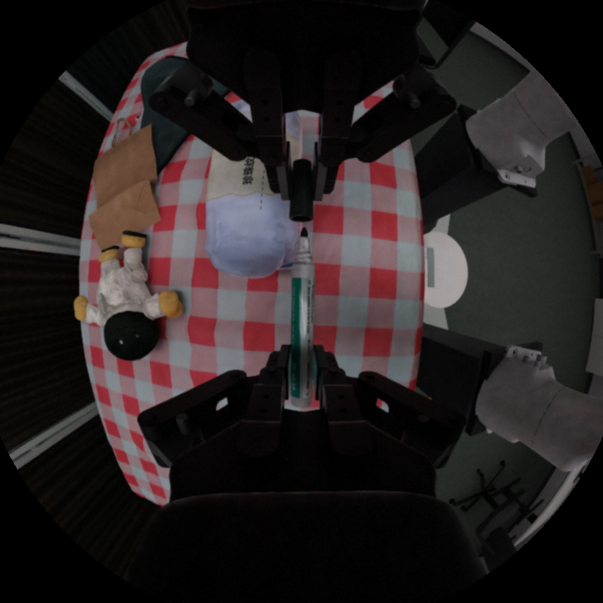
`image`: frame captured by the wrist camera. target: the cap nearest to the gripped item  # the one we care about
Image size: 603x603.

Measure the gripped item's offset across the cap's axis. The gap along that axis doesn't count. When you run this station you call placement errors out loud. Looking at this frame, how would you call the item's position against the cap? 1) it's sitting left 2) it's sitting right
2

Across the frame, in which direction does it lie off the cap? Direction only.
right

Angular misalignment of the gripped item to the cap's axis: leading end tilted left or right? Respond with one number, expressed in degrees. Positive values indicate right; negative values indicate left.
0

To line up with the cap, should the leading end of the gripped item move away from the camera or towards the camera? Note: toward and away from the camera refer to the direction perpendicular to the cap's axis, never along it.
Towards

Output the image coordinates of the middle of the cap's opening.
[301, 218]

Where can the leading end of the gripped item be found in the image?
[304, 227]

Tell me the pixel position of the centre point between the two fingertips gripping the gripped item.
[301, 361]

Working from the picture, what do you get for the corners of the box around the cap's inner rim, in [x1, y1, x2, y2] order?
[291, 215, 311, 221]

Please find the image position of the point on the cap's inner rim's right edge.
[311, 218]

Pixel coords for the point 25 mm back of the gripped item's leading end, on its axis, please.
[303, 263]

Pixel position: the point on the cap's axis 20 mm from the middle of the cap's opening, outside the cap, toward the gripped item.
[301, 248]

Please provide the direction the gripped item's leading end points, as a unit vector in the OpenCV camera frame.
[0.02, -1.00, -0.05]

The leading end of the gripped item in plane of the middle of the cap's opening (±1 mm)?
No

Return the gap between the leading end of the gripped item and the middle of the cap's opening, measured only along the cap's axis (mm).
4.0

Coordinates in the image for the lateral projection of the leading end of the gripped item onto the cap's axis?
[301, 224]

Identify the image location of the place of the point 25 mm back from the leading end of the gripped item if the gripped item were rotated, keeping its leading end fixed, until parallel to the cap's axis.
[303, 263]
